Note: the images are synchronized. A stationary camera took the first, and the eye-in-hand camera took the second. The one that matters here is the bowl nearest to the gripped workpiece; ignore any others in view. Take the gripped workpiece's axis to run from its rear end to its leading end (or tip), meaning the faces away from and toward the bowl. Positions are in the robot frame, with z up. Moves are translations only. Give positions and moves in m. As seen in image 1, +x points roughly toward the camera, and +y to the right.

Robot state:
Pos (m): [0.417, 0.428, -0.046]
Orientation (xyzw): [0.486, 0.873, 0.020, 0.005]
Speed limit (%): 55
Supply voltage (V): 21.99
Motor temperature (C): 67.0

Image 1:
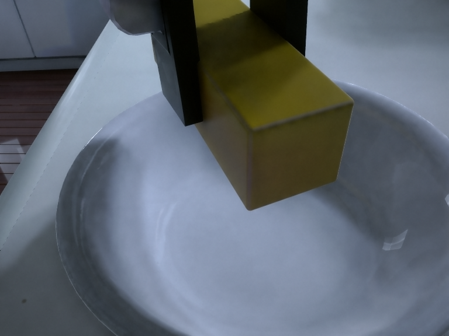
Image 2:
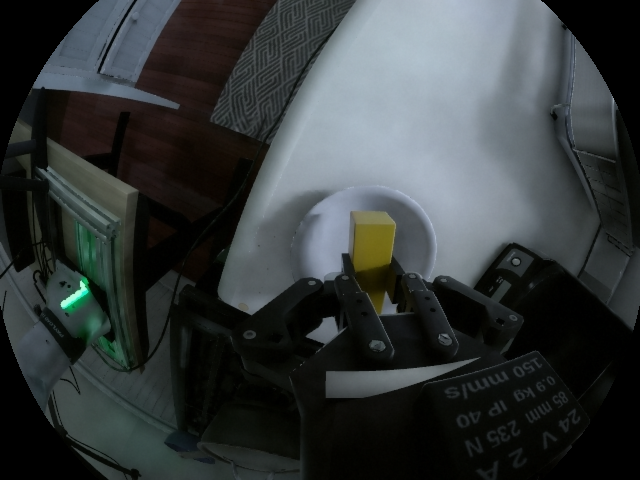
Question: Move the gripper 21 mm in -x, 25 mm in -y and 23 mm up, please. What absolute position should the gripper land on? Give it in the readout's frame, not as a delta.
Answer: [0.396, 0.403, -0.023]
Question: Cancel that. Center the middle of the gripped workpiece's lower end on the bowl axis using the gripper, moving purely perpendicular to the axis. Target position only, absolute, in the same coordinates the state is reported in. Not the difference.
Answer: [0.423, 0.440, -0.046]
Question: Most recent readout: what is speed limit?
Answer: 55%
